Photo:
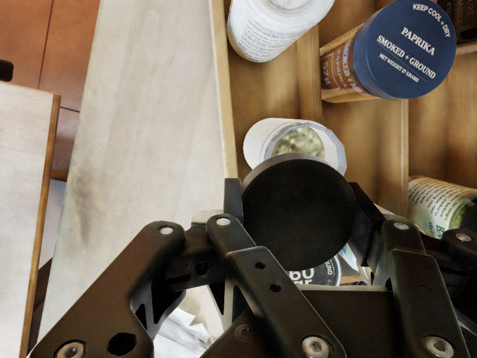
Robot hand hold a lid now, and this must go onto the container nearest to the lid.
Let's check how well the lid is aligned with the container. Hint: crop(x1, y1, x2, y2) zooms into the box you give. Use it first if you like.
crop(140, 70, 380, 310)
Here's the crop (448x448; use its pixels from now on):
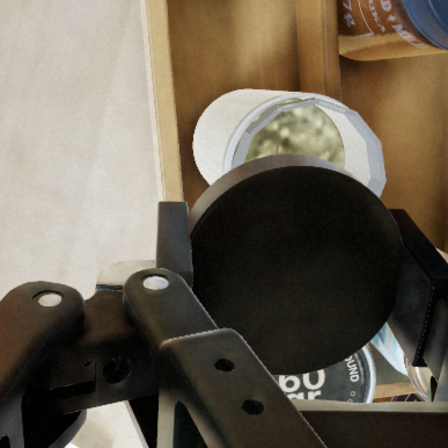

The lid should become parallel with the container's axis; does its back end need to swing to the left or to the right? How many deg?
right, 2°

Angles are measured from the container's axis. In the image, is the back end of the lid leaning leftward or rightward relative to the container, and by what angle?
Leftward, 2°

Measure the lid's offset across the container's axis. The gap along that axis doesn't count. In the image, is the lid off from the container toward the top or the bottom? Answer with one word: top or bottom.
bottom

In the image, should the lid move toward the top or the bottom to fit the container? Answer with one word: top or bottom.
top

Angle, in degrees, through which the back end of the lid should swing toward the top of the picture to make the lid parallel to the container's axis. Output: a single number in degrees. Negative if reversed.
6

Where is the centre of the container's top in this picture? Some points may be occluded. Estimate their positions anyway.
(311, 176)

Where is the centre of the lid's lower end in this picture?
(282, 256)

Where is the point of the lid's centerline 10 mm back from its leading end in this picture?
(291, 272)

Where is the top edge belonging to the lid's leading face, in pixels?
(288, 152)

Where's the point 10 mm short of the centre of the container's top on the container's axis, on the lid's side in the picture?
(321, 181)

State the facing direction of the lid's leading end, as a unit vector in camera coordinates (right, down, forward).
[-0.05, -0.29, 0.96]

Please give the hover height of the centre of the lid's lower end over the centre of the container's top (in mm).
34 mm

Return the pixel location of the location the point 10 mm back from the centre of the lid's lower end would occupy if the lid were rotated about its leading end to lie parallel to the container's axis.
(292, 268)

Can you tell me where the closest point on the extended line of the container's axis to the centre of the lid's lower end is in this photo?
(350, 196)

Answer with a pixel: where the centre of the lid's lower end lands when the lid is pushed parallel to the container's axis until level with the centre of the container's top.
(255, 226)
